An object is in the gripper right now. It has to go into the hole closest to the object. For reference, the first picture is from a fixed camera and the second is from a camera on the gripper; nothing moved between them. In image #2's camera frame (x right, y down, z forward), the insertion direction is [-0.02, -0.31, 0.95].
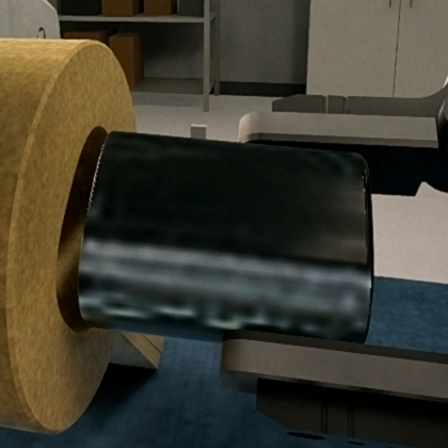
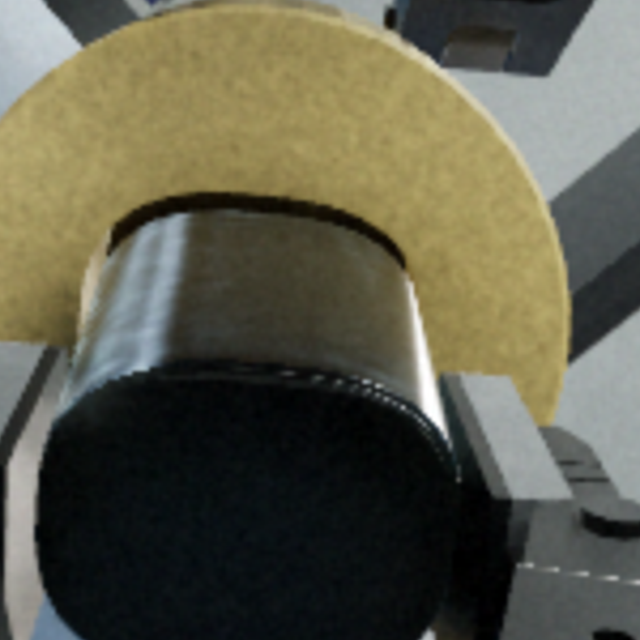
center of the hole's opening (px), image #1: (92, 227)
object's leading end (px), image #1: (102, 226)
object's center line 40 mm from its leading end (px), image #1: (305, 248)
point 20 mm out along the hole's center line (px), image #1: (191, 236)
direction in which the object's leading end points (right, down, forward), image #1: [-0.99, -0.08, 0.14]
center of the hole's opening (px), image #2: (249, 338)
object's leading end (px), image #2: (253, 345)
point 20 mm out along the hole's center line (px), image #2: (245, 384)
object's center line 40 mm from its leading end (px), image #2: (249, 490)
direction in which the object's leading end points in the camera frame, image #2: [-0.03, -0.40, 0.92]
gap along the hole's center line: 1.9 mm
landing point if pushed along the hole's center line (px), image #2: (254, 341)
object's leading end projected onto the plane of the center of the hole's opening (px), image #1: (93, 225)
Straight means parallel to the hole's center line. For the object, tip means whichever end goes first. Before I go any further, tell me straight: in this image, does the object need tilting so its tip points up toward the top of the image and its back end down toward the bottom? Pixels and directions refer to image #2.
No
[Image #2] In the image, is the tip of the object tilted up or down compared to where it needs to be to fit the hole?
up
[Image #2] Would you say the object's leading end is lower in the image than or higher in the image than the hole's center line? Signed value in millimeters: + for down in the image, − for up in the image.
+0.3
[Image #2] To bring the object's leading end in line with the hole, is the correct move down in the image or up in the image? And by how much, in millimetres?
up, 0.3 mm
